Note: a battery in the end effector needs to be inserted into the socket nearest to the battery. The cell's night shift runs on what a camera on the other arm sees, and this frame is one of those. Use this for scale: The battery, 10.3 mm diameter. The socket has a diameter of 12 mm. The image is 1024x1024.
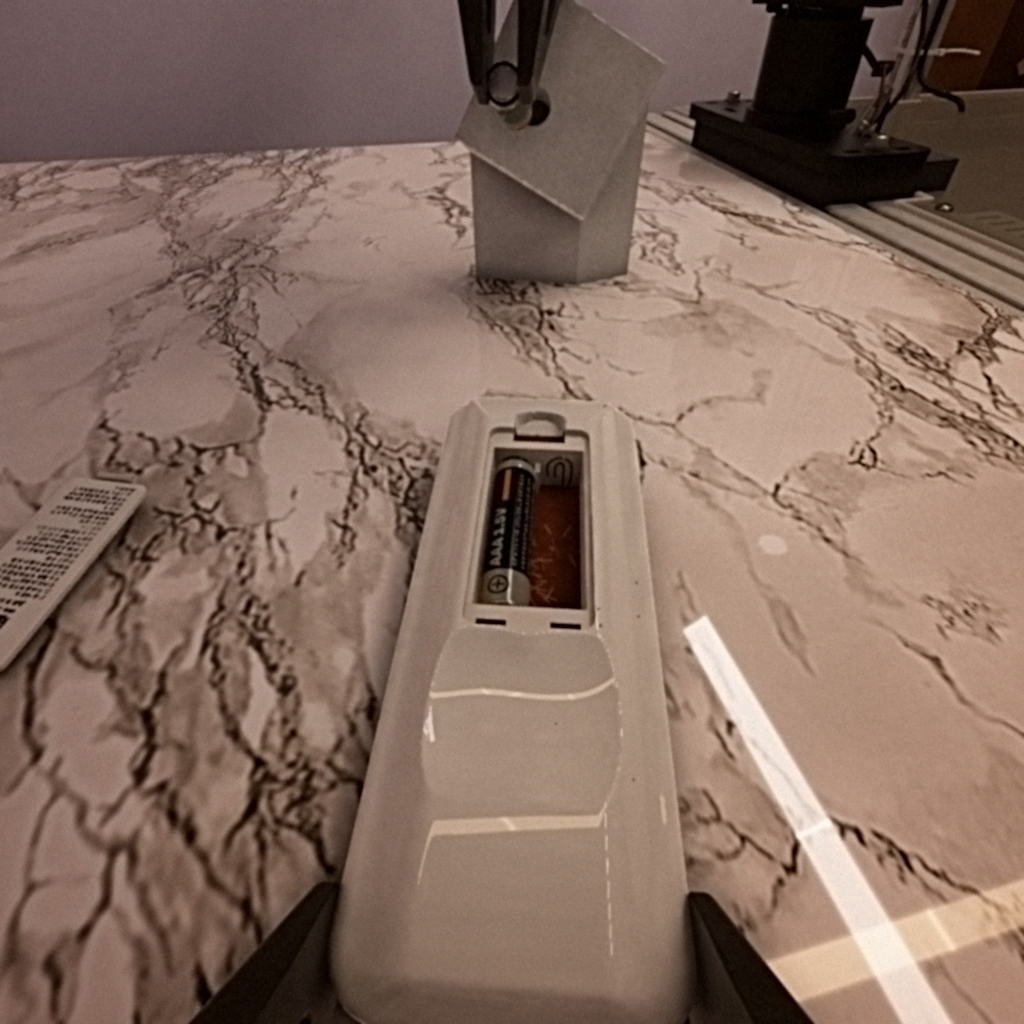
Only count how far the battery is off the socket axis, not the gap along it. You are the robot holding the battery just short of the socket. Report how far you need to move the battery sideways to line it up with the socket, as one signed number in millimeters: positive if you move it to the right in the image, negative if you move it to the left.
+4.8 mm

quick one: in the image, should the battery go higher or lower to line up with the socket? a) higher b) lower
a

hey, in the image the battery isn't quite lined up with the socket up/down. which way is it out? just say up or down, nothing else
down

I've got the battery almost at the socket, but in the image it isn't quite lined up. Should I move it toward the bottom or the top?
top
